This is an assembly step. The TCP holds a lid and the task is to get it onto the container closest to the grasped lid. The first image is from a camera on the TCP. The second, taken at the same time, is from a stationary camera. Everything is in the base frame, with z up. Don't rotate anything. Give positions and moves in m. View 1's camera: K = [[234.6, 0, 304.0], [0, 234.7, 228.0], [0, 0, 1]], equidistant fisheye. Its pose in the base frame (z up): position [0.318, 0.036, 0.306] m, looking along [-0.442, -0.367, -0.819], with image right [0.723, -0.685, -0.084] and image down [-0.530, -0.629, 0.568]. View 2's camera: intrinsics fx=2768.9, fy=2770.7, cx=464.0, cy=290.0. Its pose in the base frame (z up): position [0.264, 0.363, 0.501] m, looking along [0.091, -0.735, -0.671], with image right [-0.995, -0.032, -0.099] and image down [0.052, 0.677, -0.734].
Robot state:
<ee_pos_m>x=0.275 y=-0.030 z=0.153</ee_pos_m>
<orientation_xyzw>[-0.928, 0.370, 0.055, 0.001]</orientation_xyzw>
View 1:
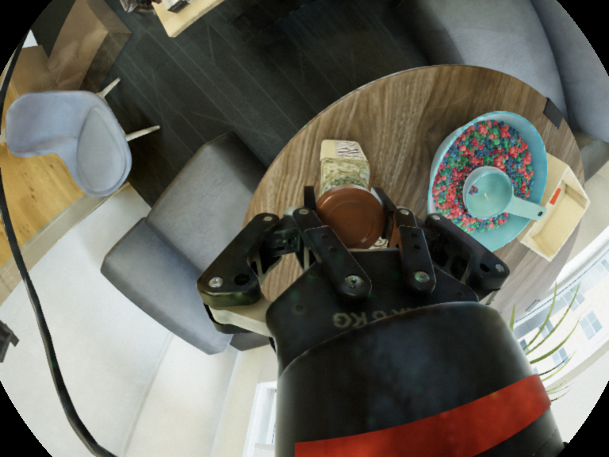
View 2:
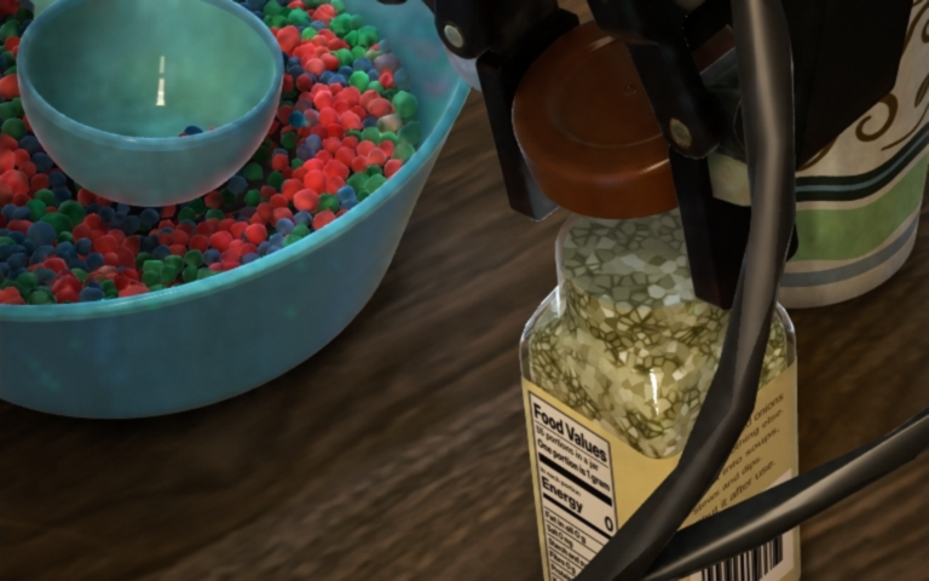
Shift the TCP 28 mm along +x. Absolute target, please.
x=0.303 y=-0.030 z=0.153
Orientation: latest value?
[-0.928, 0.370, 0.055, 0.001]
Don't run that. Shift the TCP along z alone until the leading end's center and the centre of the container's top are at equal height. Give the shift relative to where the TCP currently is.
x=0.000 y=0.000 z=-0.029
